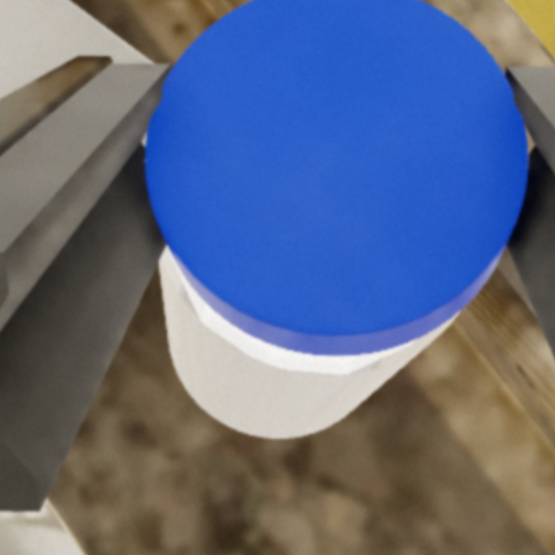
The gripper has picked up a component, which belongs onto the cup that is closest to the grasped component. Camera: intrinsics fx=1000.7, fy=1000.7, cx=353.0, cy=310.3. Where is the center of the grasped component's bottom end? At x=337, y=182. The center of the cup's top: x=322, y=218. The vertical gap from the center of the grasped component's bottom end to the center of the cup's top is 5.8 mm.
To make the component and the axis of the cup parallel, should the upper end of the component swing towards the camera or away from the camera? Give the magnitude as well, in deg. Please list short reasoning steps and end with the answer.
Leading end at x=337, y=182
10 mm back along its center line: x=337, y=148
If it were straight, that would be at x=351, y=146
The difference has a component of 7.3 px towards the camera
At about 7.5 px/mm, that's 7.3 / 7.5 = 1.0 mm
Its upper end leans asin(1.0 / 10) = 6° that way, so its leading end points away from the camera
So: away, 6°
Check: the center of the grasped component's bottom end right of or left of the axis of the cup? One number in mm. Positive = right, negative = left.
+0.1
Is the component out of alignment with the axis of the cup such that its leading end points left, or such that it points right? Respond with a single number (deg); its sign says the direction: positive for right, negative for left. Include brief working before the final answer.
Leading end at x=337, y=182
10 mm back along its center line: x=337, y=148
If it were straight, that would be at x=351, y=146
The difference has a component of 12.6 px left
At about 8.49 px/mm, that's 12.6 / 8.49 = 1.5 mm
Its upper end leans asin(1.5 / 10) = 9° that way, so its leading end points right
So: +9
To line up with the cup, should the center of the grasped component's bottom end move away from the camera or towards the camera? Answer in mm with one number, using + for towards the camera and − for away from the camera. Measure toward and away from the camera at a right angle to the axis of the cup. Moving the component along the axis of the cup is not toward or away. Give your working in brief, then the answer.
Leading end at x=337, y=182, cup at x=322, y=218
Gap along the axis ≈ 5.8 mm
Pushed straight on, it lands at x=330, y=200
Its miss has a component of 19.1 px away from the camera
Scale that way ≈ 6.85 px/mm
Offset = 19.1 / 6.85 = 2.8 mm
So: +2.8
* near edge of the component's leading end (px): x=275, y=346
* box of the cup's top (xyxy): [172, 86, 464, 360]
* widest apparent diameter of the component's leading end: 357 px
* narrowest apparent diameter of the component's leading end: 331 px
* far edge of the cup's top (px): x=370, y=97
